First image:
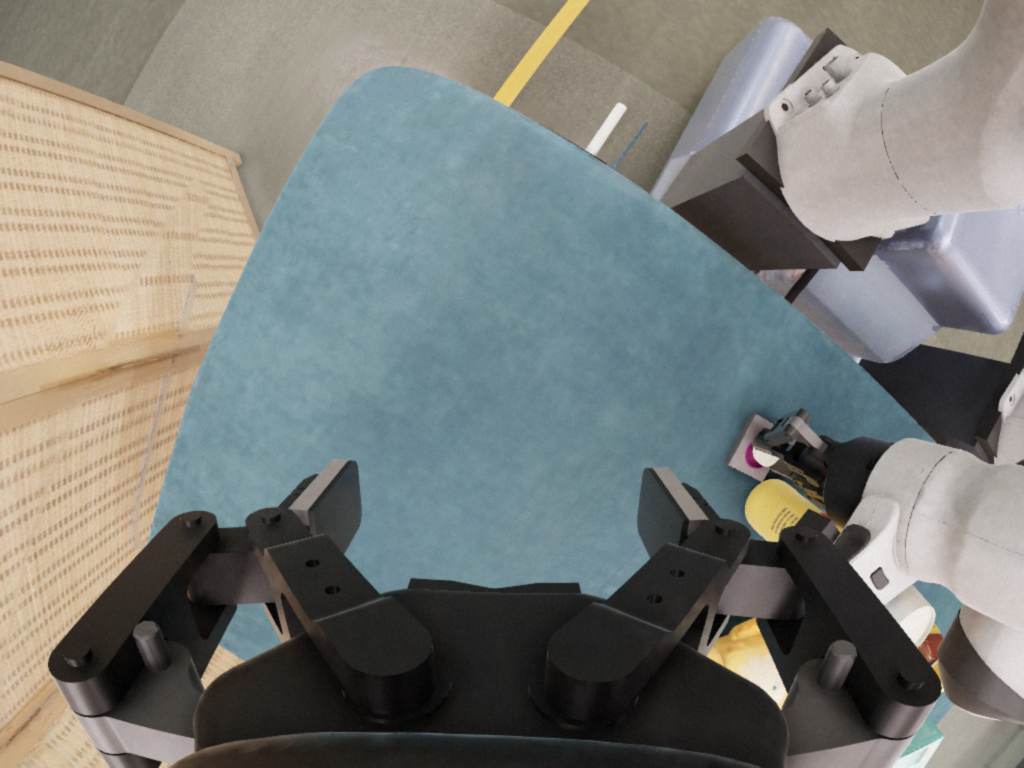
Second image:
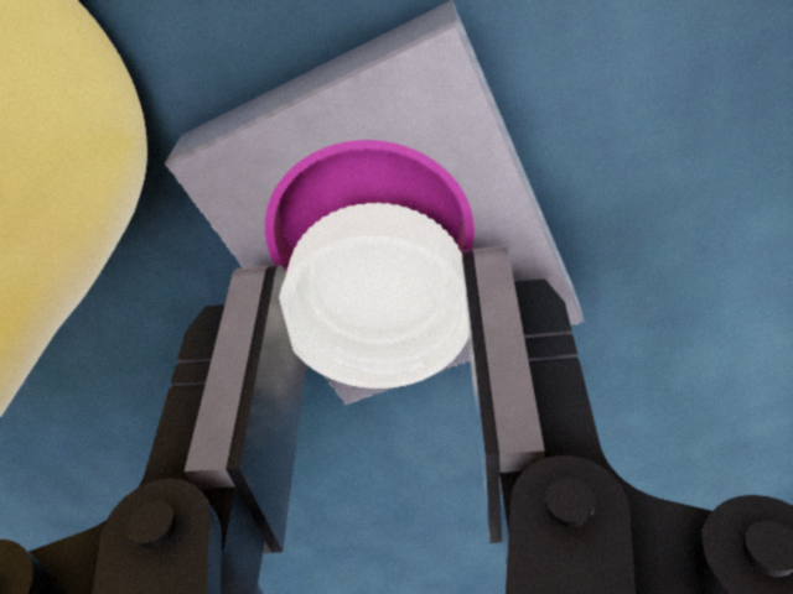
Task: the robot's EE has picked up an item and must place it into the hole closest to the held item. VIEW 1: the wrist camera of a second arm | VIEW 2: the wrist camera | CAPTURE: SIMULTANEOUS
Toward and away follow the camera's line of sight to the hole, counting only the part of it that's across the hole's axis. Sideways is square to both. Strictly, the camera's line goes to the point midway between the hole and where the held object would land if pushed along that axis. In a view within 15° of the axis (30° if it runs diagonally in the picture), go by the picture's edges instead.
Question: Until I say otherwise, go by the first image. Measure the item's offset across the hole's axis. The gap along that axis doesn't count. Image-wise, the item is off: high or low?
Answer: High
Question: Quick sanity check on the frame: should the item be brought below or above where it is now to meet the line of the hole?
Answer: Below
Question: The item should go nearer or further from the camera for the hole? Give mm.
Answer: Nearer, 1.1 mm.
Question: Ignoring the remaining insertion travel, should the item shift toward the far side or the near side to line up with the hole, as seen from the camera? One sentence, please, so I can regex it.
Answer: It should shift toward the near side.
